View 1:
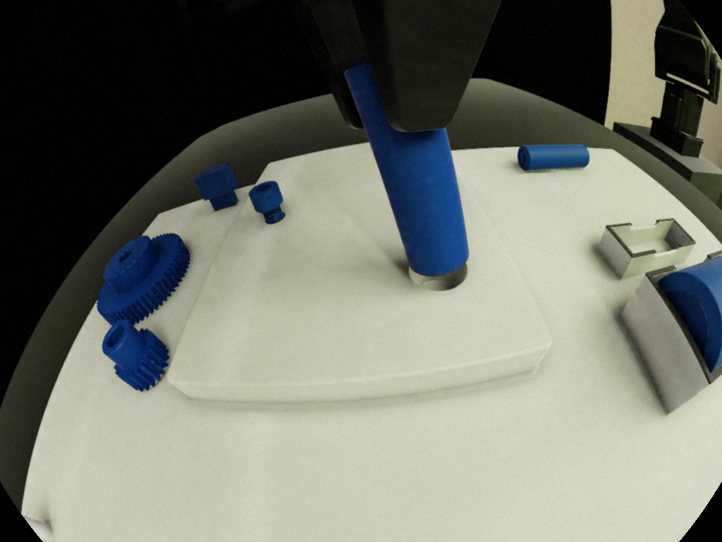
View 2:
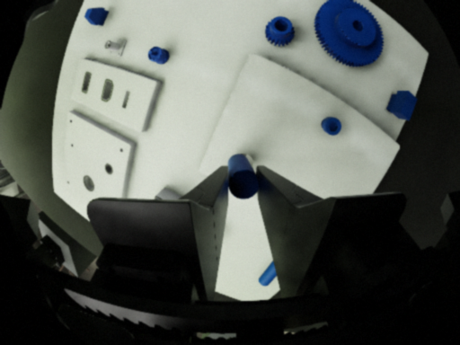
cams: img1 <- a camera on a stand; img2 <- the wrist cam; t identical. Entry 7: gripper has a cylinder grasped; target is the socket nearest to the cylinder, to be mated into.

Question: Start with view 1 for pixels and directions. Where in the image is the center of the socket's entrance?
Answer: (438, 268)
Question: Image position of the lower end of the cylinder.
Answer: (438, 257)
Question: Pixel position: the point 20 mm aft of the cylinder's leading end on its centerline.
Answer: (422, 187)
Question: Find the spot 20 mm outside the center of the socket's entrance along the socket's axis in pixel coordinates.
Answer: (438, 208)
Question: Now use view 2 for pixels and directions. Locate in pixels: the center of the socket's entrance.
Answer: (243, 164)
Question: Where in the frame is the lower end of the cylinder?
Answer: (238, 164)
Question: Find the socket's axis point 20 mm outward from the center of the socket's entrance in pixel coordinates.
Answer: (240, 172)
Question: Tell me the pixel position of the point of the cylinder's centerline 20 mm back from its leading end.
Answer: (240, 170)
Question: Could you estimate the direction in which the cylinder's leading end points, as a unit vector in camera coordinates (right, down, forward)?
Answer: [-0.02, -0.26, 0.97]
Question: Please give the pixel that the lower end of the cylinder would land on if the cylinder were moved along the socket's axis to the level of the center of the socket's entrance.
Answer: (239, 161)
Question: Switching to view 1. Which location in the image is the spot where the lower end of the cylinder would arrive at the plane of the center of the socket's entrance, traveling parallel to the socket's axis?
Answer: (438, 277)
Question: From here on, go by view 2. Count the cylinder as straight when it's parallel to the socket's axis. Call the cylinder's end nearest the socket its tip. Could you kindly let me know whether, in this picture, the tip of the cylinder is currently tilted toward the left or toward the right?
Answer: The tip is tilted toward the left.
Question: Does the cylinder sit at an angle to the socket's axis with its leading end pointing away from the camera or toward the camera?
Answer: Away
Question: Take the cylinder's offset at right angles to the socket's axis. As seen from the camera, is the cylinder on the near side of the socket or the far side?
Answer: near
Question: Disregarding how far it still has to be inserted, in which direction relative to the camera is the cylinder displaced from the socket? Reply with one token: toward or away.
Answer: toward
